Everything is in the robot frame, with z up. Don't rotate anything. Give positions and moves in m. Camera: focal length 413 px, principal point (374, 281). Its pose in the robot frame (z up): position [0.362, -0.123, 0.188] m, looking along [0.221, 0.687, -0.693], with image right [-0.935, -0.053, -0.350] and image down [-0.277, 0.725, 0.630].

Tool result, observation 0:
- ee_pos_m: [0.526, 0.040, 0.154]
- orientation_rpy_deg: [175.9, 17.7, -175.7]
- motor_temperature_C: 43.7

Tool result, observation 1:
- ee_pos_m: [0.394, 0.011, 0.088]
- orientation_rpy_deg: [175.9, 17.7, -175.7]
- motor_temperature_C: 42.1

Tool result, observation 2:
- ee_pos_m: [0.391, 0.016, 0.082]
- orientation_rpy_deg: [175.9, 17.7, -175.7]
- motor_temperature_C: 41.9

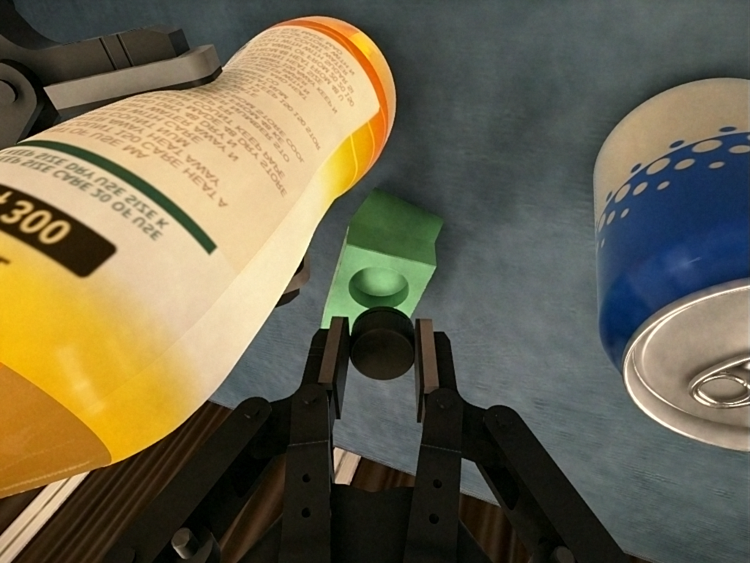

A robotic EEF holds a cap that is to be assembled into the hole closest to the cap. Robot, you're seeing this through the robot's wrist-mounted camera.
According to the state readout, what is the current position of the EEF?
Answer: [0.391, 0.016, 0.082]
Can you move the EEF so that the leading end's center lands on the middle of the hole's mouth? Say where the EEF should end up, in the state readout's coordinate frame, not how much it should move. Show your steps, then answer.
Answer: Now at [0.391, 0.016, 0.082]
Move by [0.011, -0.001, -0.025]
x: 0.391 + 0.011 = 0.402
y: 0.016 - 0.001 = 0.015
z: 0.082 - 0.025 = 0.057
Answer: [0.402, 0.015, 0.057]
